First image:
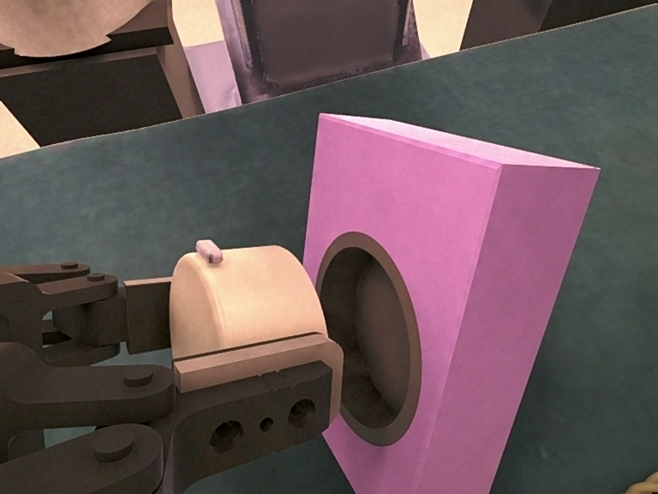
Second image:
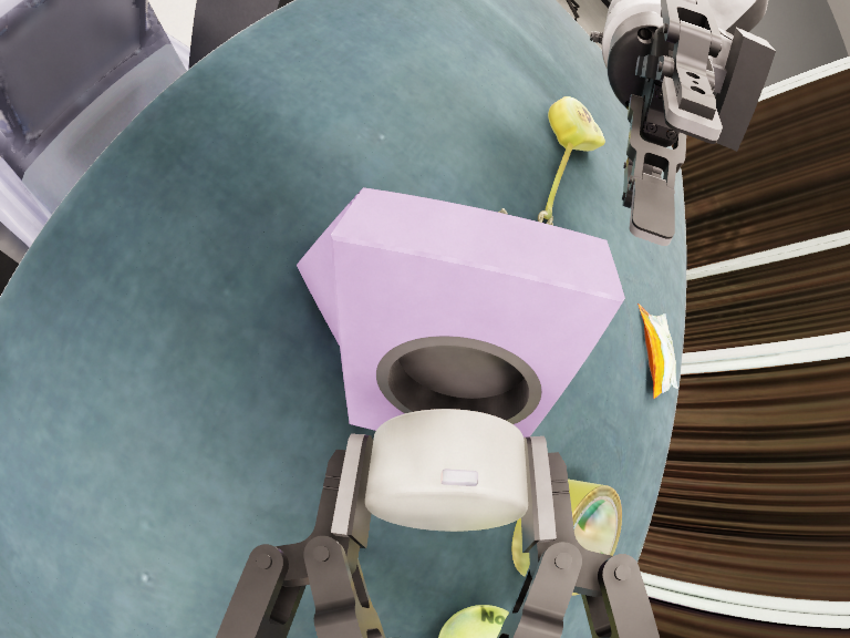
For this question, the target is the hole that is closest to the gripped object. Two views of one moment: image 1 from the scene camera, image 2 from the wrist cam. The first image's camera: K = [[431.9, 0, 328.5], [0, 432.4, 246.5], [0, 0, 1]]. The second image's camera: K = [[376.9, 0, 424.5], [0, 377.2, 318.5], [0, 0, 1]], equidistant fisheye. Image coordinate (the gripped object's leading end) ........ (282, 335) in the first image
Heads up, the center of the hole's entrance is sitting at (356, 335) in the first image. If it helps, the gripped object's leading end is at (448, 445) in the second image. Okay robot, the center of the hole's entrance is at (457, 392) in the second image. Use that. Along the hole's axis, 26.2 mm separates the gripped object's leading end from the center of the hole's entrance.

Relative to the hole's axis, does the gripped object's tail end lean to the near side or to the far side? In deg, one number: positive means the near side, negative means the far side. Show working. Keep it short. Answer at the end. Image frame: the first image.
If it were straight, the gripped object would be seen about 71° from end-on
It's seen about 65° from end-on
Its tail end leans 71 - 65 = 6° to the near side, so its leading end points to the far side
Final answer: 6
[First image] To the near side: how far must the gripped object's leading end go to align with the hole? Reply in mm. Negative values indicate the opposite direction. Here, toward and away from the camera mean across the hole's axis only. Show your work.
The first image: leading end at (282, 335), hole at (356, 335)
The second image: leading end at (448, 445), hole at (457, 392)
Let g be the gap along the axis, d the offset away from the first image's camera, and s the offset downward in the first image
s ≈ -3.5 mm
In the first image it looks 22.1 mm out along the axis: 0.88 g + 0.48 d + 0.01 s = 22.1
In the second image it looks 0.0 mm across the axis (right is positive): -0.86 d + 0.5 s = 0.0
Solving: g = 26.3 mm, d = -2.0 mm
Final answer: -2.0
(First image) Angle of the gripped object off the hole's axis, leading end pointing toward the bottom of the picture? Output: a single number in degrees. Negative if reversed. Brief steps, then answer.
Leading end at (282, 335)
20 mm back along its center line: (217, 349)
If it were straight, that would be at (214, 344)
The difference has a component of 4.5 px toward the bottom of the picture
At about 3.65 px/mm, that's 4.5 / 3.65 = 1.2 mm
Its tail end leans asin(1.2 / 20) = 3° that way, so its leading end points toward the top of the picture
Final answer: -3
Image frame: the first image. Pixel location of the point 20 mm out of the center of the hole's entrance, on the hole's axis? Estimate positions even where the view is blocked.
(300, 344)
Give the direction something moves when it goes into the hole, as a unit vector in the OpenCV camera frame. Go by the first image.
[0.90, -0.05, 0.44]
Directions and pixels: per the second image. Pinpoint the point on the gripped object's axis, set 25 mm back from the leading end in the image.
(446, 511)
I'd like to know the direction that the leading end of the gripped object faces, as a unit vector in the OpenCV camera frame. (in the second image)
[0.06, -0.72, 0.69]
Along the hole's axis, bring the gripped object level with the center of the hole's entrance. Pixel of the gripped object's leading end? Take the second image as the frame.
(458, 386)
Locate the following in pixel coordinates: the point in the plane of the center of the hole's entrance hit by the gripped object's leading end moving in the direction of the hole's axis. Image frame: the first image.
(357, 324)
